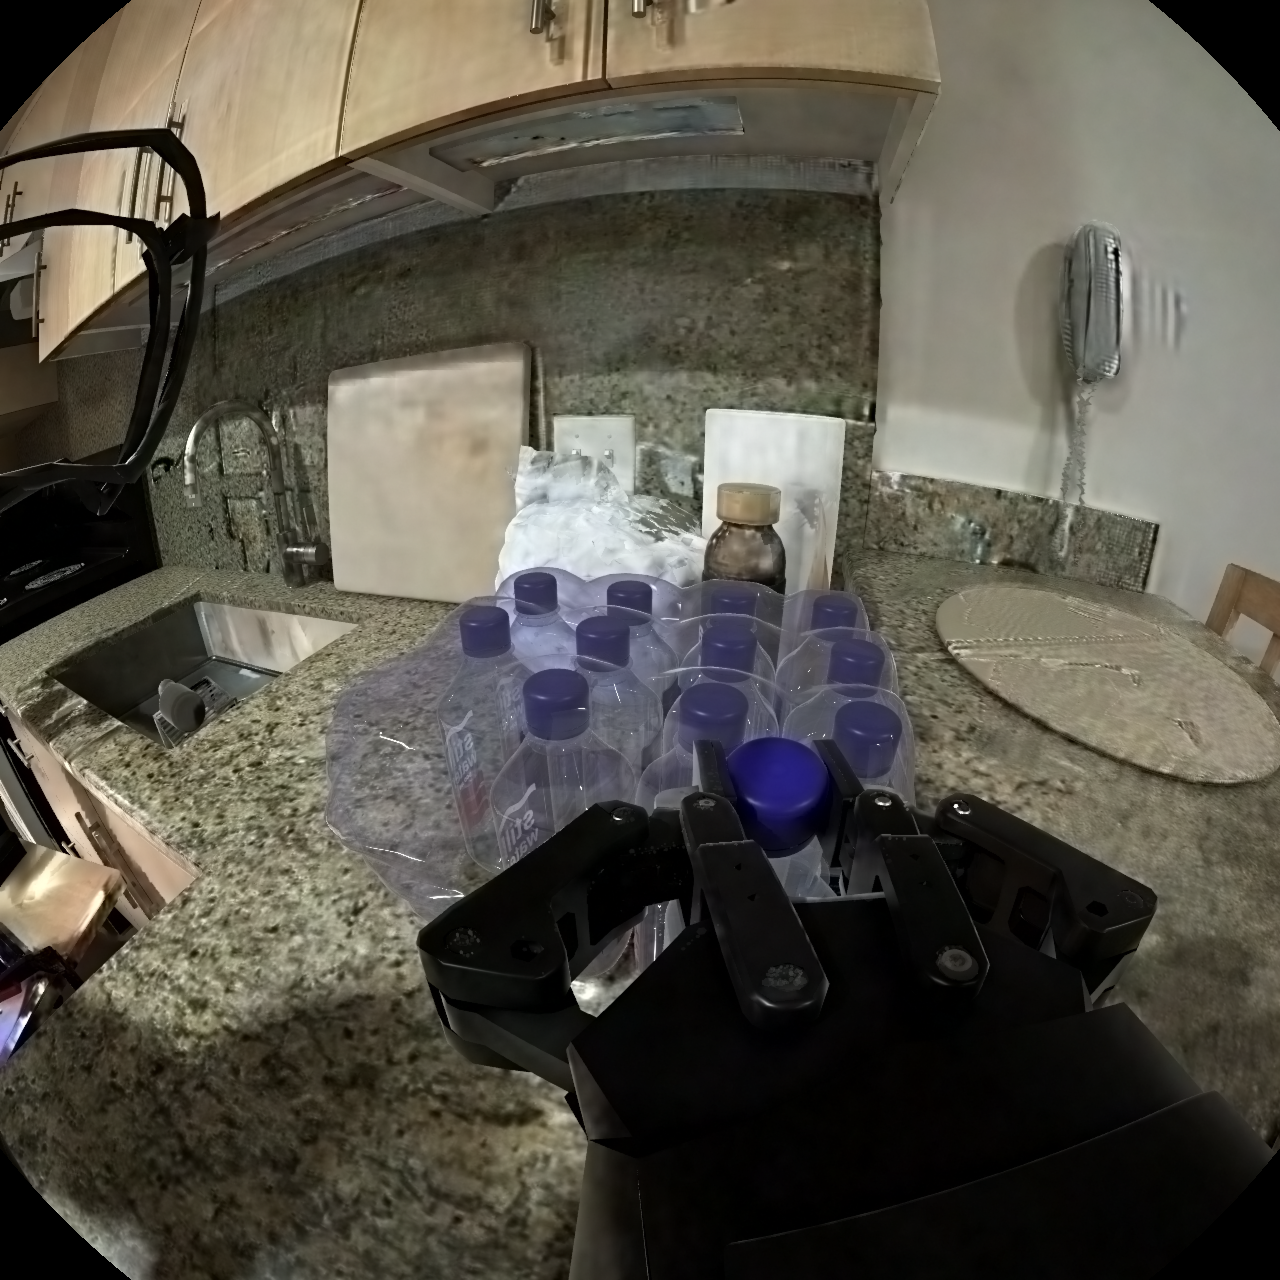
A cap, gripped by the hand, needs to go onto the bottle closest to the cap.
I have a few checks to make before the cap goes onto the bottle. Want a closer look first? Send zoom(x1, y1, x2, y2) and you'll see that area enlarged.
zoom(680, 700, 880, 900)
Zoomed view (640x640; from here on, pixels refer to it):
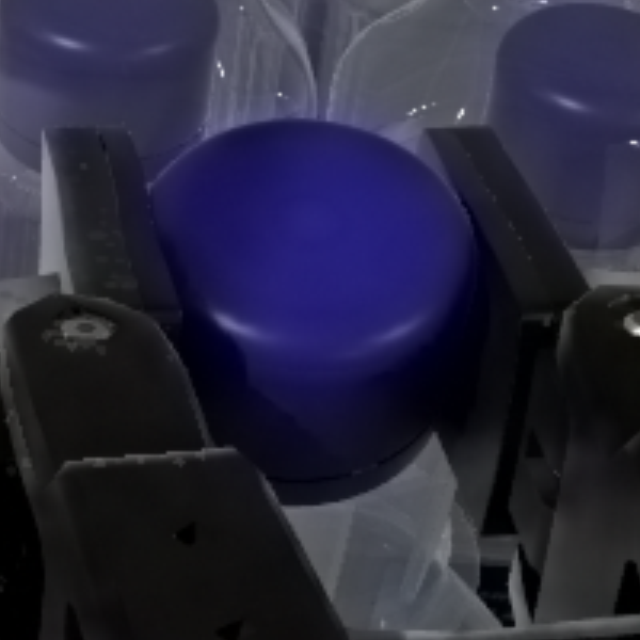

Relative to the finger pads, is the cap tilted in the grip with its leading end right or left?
Right

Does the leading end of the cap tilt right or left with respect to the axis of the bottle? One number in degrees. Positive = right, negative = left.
+0.2

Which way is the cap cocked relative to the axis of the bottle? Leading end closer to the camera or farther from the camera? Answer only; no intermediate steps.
Farther

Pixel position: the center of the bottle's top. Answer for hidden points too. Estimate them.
(349, 412)

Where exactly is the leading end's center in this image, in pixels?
(283, 376)

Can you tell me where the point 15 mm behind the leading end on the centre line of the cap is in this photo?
(303, 265)

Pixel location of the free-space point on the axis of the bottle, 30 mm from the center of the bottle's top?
(405, 146)

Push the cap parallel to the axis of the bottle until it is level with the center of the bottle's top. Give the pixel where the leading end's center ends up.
(276, 413)

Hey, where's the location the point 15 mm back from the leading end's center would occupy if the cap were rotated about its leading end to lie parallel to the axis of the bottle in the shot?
(308, 246)
